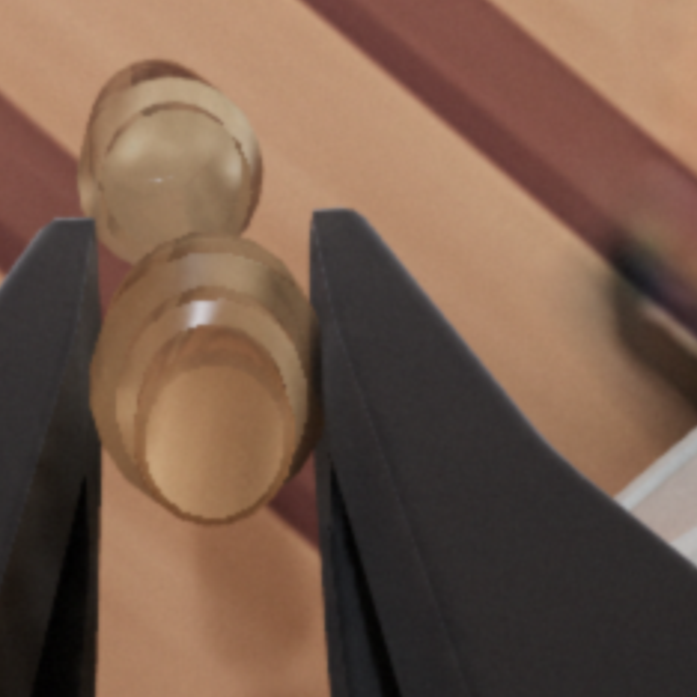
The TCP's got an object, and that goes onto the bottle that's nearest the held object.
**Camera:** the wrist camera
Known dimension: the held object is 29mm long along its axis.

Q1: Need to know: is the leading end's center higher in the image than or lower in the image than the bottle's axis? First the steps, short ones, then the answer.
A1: Leading end at (208, 345), bottle at (175, 188)
Gap along the axis ≈ 5.0 mm
Pushed straight on, it lands at (205, 331)
Its miss has a component of 143.7 px down in the image
Scale that way ≈ 15.53 px/mm
Offset = 143.7 / 15.53 = 9.3 mm
Final answer: lower
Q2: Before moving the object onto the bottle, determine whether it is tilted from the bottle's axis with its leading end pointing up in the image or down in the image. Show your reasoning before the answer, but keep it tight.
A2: Leading end at (208, 345)
20 mm back along its center line: (211, 405)
If it were straight, that would be at (225, 415)
The difference has a component of 11.0 px up in the image
At about 20.23 px/mm, that's 11.0 / 20.23 = 0.5 mm
Its tail end leans asin(0.5 / 20) = 1° that way, so its leading end points down in the image
Final answer: down
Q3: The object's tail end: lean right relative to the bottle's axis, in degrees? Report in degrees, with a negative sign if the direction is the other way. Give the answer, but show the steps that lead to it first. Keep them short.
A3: Leading end at (208, 345)
20 mm back along its center line: (211, 405)
If it were straight, that would be at (225, 415)
The difference has a component of 14.2 px left
At about 18.67 px/mm, that's 14.2 / 18.67 = 0.8 mm
Its tail end leans asin(0.8 / 20) = 2° that way, so its leading end points right
Final answer: -2
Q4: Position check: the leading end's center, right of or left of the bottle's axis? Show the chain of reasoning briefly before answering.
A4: Leading end at (208, 345), bottle at (175, 188)
Gap along the axis ≈ 5.0 mm
Pushed straight on, it lands at (205, 331)
Its miss has a component of 31.1 px right
Scale that way ≈ 14.64 px/mm
Offset = 31.1 / 14.64 = 2.1 mm
Final answer: right
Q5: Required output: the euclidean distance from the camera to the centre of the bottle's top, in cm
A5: 12.4 cm
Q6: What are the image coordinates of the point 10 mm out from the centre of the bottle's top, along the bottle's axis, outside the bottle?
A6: (180, 203)
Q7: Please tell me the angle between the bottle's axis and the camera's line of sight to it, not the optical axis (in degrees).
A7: 6
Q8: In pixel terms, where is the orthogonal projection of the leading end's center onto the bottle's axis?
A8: (177, 195)
